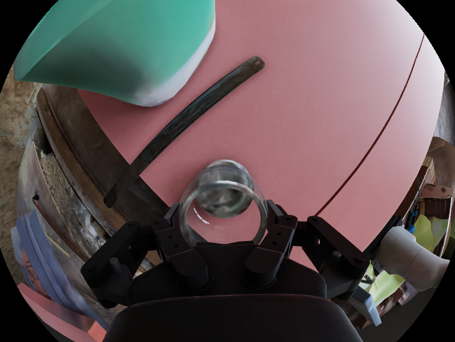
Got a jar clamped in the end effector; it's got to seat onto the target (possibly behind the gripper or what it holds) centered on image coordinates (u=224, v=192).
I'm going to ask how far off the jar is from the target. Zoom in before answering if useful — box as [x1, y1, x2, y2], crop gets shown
[170, 140, 270, 240]
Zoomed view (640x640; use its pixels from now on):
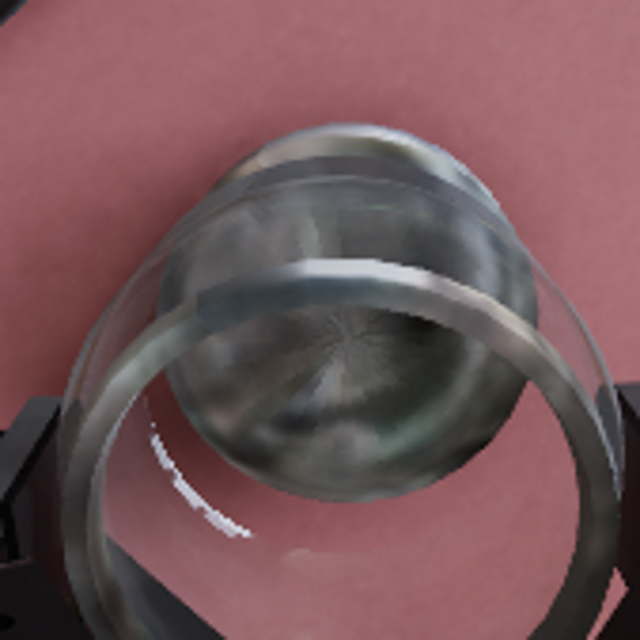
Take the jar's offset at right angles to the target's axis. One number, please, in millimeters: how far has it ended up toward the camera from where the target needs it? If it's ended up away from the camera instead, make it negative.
-5 mm
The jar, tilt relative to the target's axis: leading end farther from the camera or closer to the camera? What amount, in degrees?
farther, 1°
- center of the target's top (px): [345, 336]
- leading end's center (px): [340, 376]
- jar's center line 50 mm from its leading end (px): [340, 504]
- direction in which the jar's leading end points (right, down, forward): [-0.02, -0.16, 0.99]
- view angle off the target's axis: 17°
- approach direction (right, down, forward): [-0.01, -0.17, 0.98]
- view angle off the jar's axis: 19°
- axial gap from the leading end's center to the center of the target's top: 7 mm
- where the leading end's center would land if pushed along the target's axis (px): [341, 362]
